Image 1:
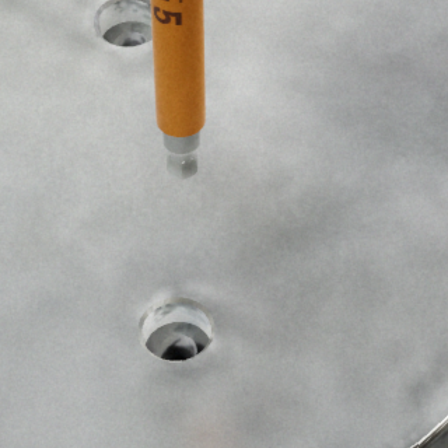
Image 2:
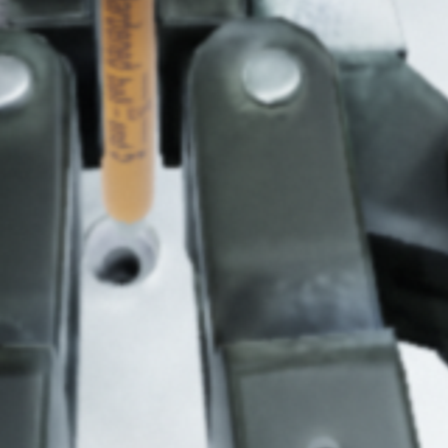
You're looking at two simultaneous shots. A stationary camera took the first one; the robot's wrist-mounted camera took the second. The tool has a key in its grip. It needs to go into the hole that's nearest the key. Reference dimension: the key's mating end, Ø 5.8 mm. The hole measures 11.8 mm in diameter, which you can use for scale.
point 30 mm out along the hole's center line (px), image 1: (166, 223)
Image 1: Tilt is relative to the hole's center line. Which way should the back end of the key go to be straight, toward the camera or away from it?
Toward the camera, by 5°.
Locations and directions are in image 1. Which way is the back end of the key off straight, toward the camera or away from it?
Away from the camera, by 5°.
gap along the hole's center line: 31 mm
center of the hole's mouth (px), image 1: (176, 329)
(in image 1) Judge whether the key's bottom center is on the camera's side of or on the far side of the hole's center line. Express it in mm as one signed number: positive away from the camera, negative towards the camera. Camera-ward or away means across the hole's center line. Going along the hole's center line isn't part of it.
9
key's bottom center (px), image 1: (182, 170)
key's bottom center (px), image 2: (128, 224)
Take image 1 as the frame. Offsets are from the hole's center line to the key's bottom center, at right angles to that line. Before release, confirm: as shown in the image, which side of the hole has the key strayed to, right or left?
Right
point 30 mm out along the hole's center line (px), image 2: (116, 165)
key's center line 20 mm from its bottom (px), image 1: (179, 79)
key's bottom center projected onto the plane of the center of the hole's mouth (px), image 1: (191, 282)
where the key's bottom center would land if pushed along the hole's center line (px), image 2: (132, 308)
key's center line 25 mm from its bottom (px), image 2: (127, 160)
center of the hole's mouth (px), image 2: (120, 249)
